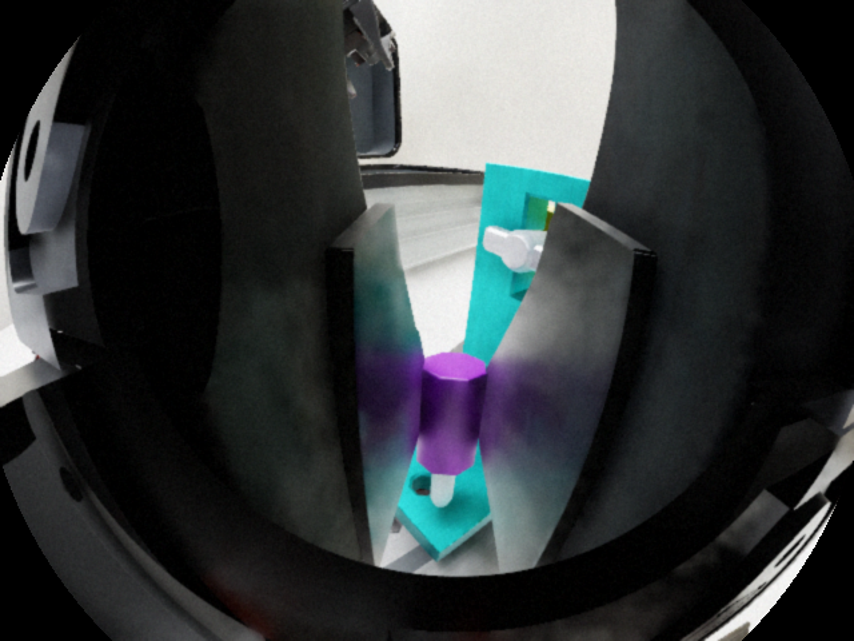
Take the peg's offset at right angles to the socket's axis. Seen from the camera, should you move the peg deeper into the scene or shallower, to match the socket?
Deeper

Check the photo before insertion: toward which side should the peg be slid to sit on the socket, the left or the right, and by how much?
The left, 7 mm

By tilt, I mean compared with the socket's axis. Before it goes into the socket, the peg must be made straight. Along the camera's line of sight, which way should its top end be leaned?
Toward the camera

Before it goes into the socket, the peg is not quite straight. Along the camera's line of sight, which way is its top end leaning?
Away from the camera

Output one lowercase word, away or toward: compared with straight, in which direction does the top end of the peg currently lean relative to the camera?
away

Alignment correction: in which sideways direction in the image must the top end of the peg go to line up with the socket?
Right

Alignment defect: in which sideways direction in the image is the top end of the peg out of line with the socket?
Left

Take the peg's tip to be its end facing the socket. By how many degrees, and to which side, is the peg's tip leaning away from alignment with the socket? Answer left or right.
3 degrees, right
